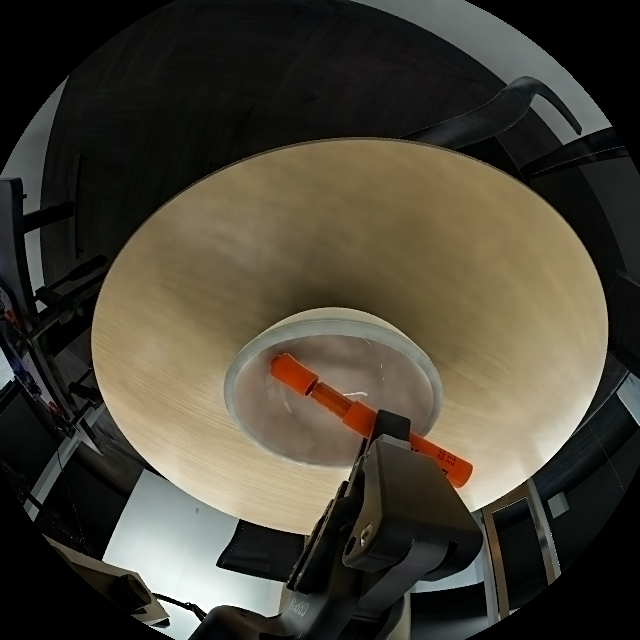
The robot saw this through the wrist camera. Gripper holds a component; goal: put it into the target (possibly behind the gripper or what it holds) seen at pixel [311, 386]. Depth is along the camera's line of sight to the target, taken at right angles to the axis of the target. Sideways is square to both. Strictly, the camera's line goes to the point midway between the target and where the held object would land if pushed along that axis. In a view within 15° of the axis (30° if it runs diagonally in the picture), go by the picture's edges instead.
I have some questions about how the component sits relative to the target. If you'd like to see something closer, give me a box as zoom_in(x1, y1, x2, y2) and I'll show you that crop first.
zoom_in(280, 350, 380, 450)
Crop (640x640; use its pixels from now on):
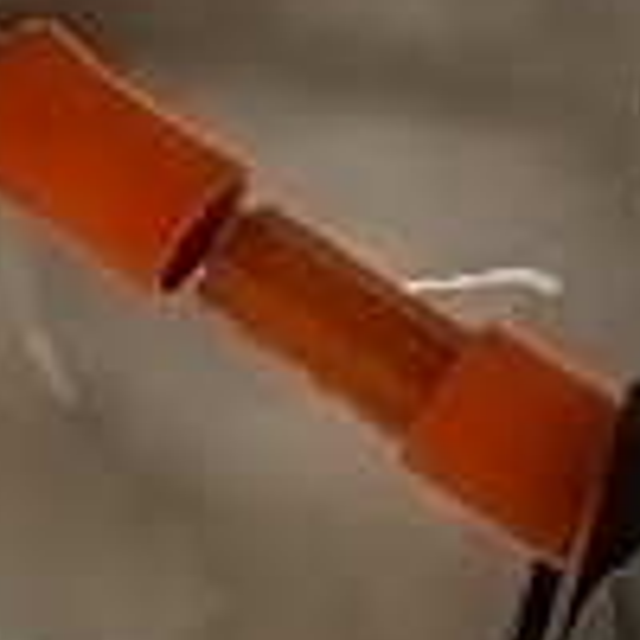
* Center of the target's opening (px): [203, 235]
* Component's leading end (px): [234, 256]
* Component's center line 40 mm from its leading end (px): [555, 463]
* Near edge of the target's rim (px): [190, 226]
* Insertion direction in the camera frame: [-0.82, -0.47, 0.32]
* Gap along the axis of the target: 3.2 mm
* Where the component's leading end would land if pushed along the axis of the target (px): [209, 240]
